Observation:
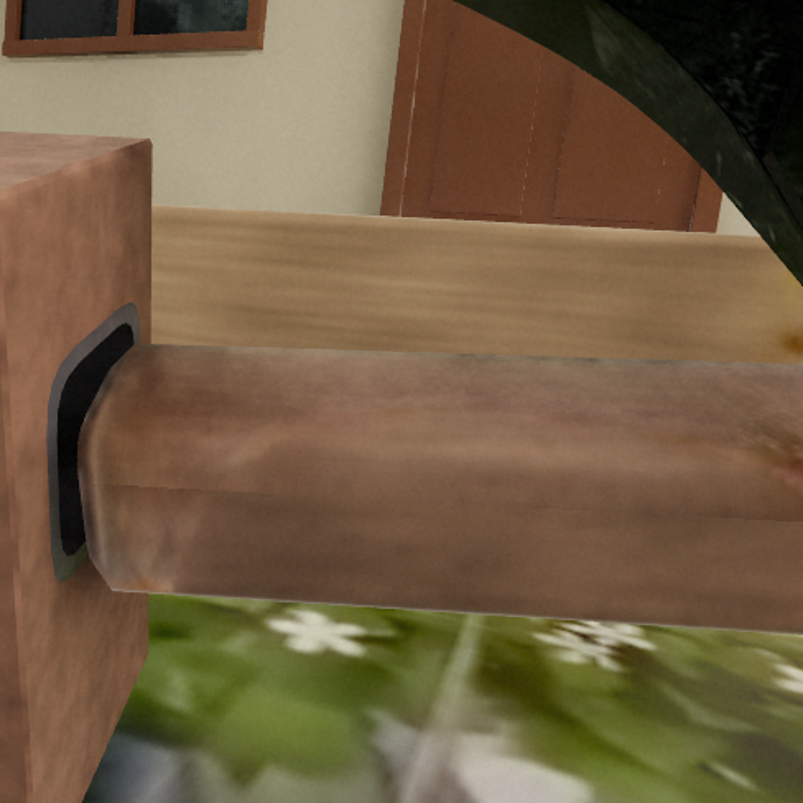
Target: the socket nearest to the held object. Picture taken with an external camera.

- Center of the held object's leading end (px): [104, 459]
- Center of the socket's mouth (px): [101, 433]
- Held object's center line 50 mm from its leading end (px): [491, 474]
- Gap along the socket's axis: 1.8 mm
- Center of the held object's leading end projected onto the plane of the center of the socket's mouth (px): [92, 457]
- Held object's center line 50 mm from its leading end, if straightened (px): [494, 516]

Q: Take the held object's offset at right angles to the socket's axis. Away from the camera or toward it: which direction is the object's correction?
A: Away from the camera.

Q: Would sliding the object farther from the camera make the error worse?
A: No

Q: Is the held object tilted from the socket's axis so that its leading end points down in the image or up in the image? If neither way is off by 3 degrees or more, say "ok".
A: Down

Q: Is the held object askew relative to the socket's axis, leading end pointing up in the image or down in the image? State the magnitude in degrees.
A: Down, 6 degrees

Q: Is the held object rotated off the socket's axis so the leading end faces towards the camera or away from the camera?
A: Towards

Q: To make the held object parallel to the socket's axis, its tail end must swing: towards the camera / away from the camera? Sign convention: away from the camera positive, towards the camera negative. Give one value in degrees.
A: -4

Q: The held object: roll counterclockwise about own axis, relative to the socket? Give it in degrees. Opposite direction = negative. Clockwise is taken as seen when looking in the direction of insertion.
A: 5

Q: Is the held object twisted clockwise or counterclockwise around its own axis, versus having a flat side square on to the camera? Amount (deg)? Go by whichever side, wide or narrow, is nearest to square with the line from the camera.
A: Counterclockwise, 33 degrees
